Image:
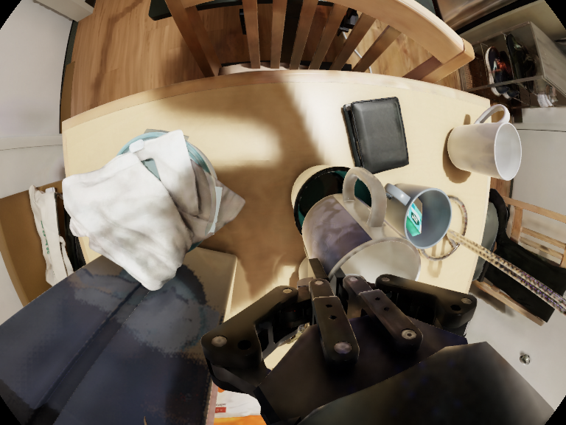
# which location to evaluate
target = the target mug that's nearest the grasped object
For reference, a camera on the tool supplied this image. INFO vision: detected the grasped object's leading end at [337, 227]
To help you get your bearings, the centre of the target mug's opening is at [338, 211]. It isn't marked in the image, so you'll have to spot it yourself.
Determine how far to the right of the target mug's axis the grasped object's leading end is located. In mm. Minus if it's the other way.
-9.7
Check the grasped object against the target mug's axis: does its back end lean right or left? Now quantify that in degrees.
right, 3°
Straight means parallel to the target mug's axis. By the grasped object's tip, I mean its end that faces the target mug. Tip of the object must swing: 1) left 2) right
2
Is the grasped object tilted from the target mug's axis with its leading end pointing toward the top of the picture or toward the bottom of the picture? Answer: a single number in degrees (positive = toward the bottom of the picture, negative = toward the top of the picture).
-8
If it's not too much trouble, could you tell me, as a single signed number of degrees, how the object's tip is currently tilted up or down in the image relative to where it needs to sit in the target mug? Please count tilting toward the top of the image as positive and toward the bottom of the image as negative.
+8°
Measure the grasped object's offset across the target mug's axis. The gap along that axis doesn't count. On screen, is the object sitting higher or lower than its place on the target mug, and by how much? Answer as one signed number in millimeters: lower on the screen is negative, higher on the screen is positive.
-8.6 mm
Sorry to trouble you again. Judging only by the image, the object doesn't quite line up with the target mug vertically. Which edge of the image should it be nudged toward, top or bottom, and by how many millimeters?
Top, 8.6 mm
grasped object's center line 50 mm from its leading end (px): [355, 254]
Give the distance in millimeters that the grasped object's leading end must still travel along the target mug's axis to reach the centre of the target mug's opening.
Can't tell exactly at this size: probably 12 to 40 mm. A closer look would settle it.
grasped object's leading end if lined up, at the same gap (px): [347, 219]
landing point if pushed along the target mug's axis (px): [330, 218]
